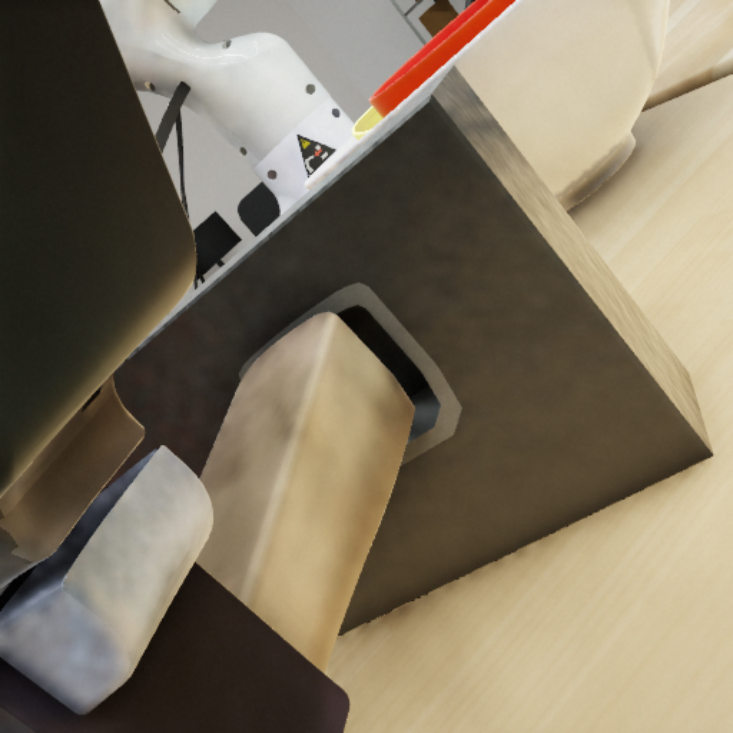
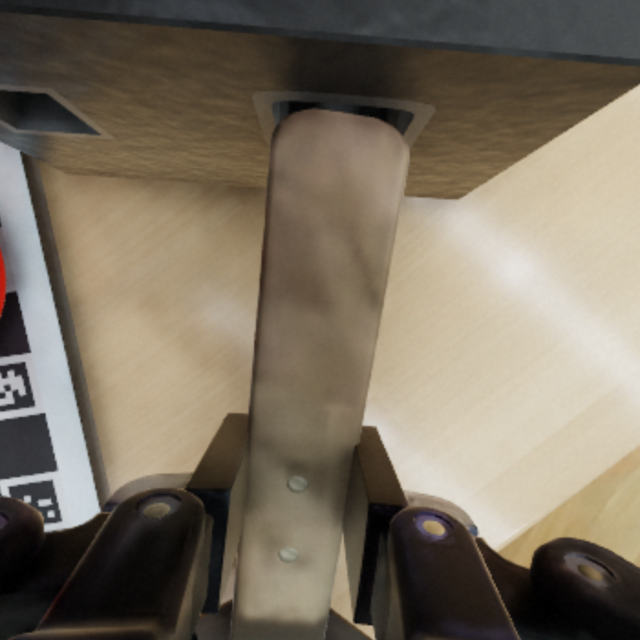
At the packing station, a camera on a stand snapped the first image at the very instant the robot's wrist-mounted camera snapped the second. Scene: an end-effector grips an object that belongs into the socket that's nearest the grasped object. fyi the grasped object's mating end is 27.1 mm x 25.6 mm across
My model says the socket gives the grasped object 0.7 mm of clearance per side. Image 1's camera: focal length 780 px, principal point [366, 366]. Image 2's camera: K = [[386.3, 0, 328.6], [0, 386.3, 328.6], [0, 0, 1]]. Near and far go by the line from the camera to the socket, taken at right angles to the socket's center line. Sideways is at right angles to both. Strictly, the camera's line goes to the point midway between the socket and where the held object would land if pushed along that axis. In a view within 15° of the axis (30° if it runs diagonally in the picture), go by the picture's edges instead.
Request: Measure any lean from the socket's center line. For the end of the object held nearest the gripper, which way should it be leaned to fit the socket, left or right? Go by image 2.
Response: right

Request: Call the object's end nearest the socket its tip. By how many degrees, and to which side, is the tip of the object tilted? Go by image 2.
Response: 4.1° to the right

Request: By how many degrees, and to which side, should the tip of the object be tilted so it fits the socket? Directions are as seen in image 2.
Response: 4.1° to the left

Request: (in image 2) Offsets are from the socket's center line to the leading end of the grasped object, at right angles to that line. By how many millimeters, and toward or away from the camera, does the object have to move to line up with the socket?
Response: 3.8 mm away from the camera.

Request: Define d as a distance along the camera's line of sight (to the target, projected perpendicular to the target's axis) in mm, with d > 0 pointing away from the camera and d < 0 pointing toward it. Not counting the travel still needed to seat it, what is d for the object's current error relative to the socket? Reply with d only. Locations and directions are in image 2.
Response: -3.8
